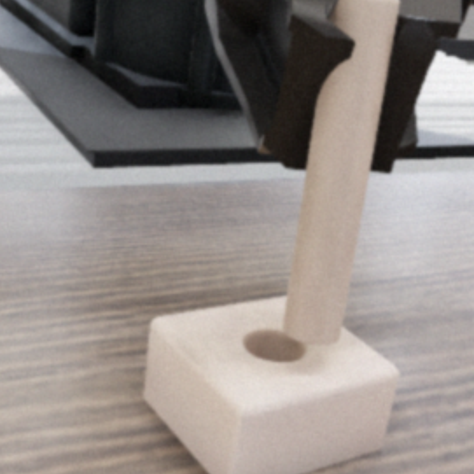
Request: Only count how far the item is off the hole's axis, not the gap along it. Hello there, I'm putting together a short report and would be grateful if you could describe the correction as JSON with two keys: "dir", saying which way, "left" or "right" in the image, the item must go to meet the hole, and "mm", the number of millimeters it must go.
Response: {"dir": "left", "mm": 5.2}
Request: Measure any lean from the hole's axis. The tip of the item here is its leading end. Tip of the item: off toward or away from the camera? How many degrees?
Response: Toward, 5°
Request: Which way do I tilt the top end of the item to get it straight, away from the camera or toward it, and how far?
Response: Toward the camera, 5 degrees
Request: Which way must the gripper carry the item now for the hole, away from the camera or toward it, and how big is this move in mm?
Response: Away from the camera, 3.2 mm.
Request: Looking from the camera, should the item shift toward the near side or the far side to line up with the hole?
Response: Far side
